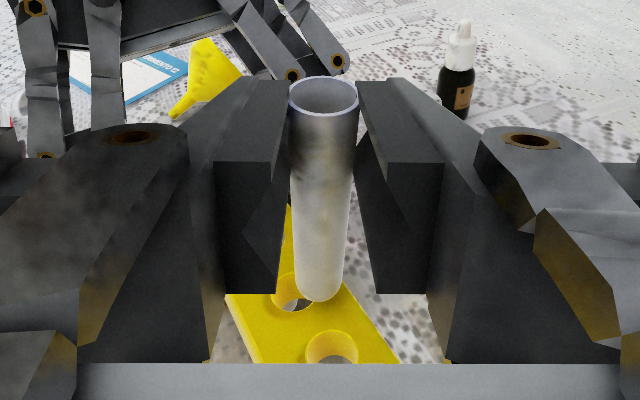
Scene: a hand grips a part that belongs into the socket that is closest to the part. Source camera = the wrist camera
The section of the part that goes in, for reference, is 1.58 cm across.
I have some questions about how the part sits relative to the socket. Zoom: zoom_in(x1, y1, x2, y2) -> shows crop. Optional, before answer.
zoom_in(190, 160, 390, 360)
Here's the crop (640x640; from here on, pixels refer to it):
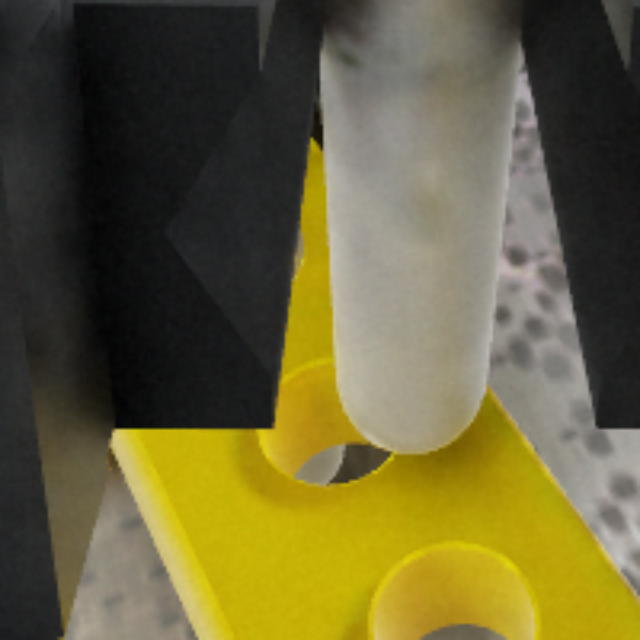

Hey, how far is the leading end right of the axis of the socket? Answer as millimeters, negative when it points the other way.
9

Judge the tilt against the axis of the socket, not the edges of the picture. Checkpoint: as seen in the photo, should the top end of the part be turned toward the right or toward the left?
left

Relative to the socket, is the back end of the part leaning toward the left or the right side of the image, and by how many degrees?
Toward the right side, 5 degrees

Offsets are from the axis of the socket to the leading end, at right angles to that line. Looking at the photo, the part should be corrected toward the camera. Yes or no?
No

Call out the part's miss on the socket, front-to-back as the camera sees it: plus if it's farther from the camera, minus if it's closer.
-3 mm

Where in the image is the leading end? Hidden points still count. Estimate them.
[410, 407]

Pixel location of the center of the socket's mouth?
[333, 419]

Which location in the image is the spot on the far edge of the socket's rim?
[324, 360]

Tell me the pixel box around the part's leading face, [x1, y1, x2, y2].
[349, 357, 471, 461]

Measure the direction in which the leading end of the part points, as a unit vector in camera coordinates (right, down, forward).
[-0.02, 0.71, 0.71]

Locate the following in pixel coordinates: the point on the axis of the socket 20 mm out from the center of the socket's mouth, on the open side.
[310, 309]

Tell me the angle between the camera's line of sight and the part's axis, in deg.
34°

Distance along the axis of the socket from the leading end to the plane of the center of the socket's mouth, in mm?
4 mm

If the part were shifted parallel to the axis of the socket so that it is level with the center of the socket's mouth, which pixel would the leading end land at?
[413, 429]
